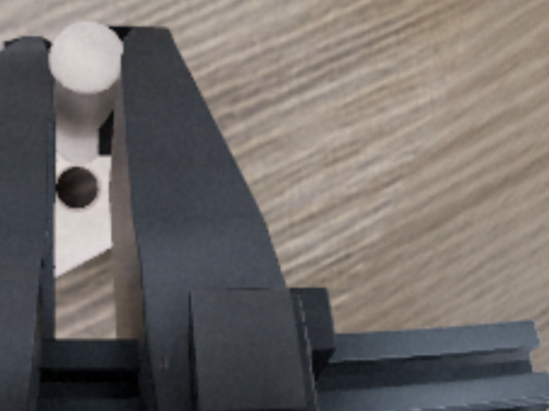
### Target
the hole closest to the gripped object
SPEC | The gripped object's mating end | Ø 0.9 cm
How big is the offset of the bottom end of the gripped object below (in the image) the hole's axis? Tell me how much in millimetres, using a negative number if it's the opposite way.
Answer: -9

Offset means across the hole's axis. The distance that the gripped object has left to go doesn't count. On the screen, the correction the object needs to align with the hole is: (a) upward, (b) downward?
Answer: (b) downward

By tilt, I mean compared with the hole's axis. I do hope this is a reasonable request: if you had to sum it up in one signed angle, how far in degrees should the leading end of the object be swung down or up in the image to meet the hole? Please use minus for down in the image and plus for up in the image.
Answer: +9.2°

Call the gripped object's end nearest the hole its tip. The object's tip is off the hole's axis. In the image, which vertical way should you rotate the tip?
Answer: Up

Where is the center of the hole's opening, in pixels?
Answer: (77, 188)

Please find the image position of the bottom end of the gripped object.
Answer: (79, 139)

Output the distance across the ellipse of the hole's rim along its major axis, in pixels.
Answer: 47

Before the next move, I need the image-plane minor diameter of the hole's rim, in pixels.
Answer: 47

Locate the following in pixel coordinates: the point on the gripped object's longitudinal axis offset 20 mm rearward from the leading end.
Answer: (81, 111)

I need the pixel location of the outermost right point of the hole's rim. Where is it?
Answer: (101, 188)

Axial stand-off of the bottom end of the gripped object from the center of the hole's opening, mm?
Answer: Unclear from nearly end-on: roughly 26 to 45 mm. A side view would help.

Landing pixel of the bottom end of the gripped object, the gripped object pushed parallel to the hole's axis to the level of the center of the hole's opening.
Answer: (78, 147)
